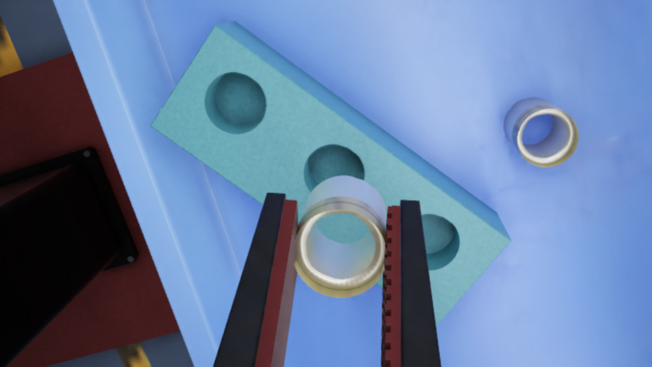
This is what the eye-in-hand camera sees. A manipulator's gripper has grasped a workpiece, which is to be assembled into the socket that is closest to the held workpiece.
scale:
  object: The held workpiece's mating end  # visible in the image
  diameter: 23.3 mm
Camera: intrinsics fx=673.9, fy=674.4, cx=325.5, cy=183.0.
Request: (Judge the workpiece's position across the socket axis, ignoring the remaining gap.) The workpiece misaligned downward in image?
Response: No
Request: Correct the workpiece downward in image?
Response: Yes
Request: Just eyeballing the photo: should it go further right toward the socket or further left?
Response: It should go further left.
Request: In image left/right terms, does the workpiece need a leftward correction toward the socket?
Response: Yes
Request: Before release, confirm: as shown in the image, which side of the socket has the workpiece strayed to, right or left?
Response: Right
